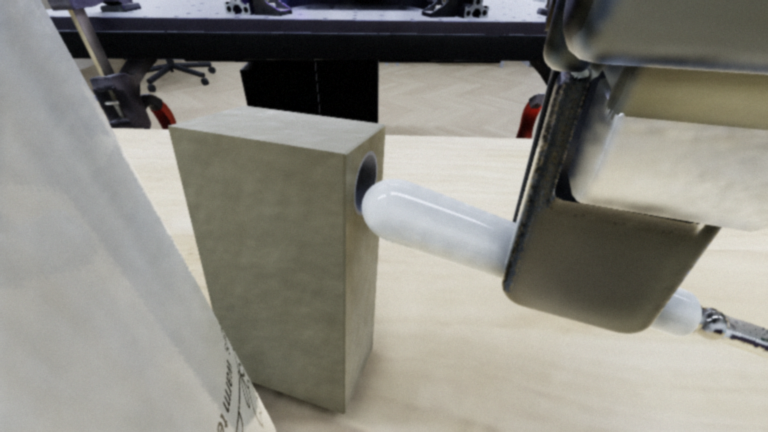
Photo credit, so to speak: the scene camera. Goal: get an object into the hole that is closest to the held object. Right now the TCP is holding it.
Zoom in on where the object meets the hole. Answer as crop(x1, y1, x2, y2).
crop(250, 40, 560, 350)
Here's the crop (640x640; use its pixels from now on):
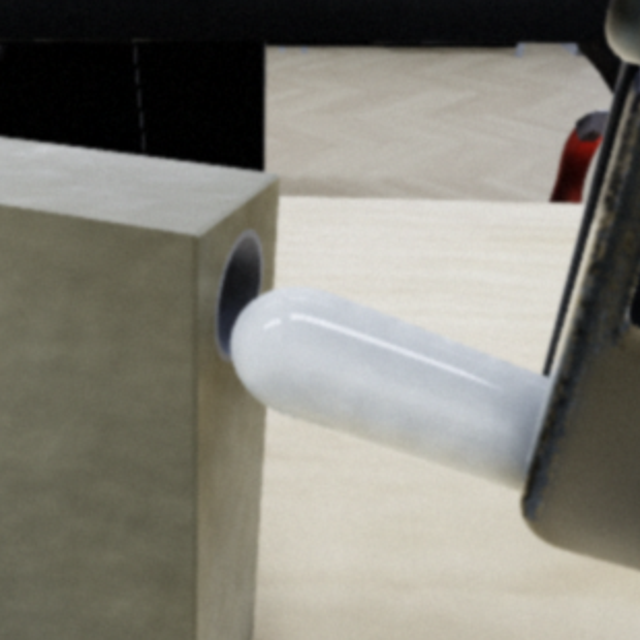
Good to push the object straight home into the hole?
Not yet. Swing the object's tail end 9° up in the image, pivoting on its leading end. Shift the object 3 mm up in the image and 9 mm away from the camera. Then guide it straight in.
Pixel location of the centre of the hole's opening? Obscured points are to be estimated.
(240, 296)
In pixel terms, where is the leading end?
(236, 327)
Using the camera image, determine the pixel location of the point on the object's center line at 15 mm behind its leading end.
(376, 377)
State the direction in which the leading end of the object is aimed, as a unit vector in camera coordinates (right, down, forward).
[-0.92, -0.33, 0.22]
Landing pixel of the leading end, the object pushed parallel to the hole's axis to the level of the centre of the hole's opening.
(210, 322)
